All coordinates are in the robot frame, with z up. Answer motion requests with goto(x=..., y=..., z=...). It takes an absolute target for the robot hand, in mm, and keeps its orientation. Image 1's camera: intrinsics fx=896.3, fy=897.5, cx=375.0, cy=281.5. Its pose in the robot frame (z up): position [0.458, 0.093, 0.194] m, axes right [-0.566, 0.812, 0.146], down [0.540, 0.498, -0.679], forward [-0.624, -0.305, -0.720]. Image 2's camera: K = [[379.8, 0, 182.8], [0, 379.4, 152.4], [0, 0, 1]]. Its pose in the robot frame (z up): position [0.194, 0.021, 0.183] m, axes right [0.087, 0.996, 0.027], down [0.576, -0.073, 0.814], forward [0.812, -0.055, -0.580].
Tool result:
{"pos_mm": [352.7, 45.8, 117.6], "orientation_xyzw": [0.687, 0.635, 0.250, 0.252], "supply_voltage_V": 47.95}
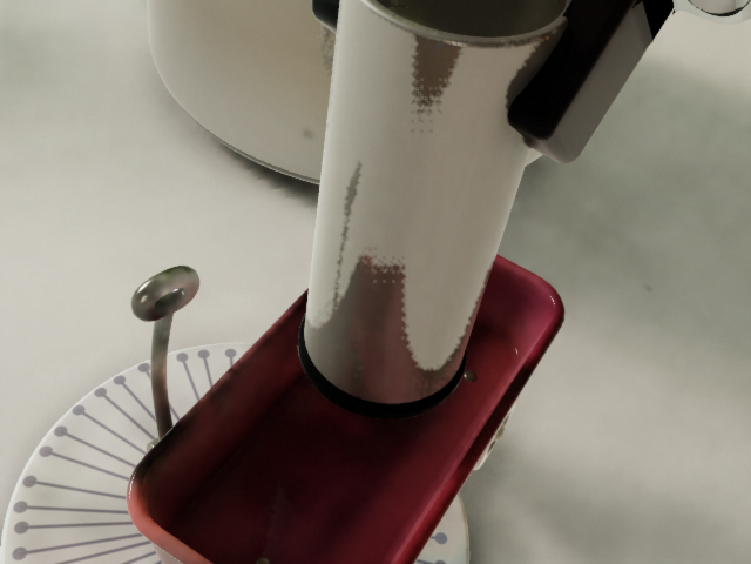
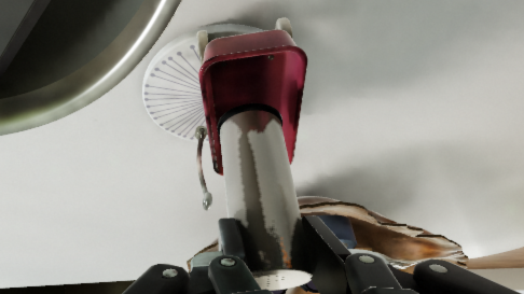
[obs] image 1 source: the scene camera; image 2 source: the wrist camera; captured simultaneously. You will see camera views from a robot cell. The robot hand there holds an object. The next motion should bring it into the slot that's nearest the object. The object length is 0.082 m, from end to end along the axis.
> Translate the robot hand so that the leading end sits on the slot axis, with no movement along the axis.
goto(x=358.2, y=48.6, z=117.6)
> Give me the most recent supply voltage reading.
47.95 V
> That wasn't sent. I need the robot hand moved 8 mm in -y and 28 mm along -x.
goto(x=324.7, y=37.8, z=117.6)
